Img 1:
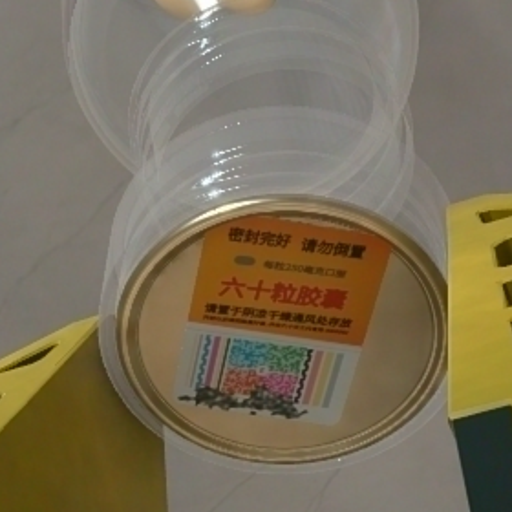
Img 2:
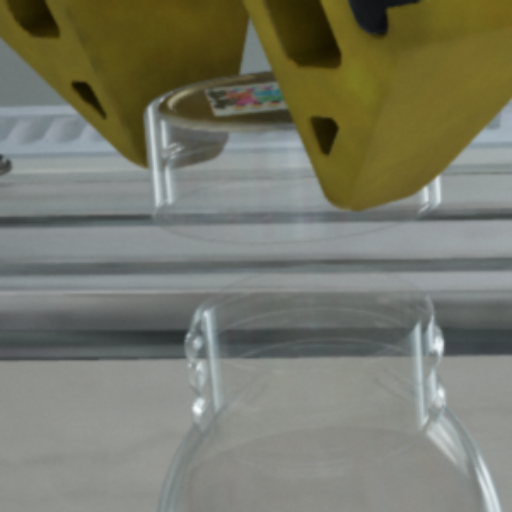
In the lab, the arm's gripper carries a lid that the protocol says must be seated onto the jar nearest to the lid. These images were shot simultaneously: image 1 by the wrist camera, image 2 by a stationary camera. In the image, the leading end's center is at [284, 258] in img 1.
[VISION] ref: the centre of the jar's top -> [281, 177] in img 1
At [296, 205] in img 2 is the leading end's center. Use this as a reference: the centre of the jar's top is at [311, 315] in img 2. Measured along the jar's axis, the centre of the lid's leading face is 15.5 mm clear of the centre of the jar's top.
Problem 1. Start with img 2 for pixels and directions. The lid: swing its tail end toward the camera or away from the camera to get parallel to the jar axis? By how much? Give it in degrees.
Toward, 9°
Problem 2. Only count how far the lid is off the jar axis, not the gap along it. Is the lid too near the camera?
No
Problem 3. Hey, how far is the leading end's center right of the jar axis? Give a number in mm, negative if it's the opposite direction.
-0.7
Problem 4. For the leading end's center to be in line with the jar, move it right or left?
Right
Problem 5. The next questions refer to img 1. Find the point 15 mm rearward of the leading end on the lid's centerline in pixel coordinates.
[286, 342]
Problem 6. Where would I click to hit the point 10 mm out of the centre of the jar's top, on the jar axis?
[294, 226]
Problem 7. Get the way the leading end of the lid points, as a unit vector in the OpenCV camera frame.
[-0.02, -0.57, 0.82]
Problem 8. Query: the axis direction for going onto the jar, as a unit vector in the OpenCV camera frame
[-0.16, -0.61, 0.78]
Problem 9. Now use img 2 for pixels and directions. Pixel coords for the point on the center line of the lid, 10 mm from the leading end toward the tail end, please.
[291, 132]
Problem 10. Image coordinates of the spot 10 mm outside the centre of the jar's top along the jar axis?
[305, 248]
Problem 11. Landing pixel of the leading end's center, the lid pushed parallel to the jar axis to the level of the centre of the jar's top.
[305, 309]
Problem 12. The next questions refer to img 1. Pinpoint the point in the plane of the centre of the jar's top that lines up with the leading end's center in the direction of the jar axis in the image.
[264, 179]
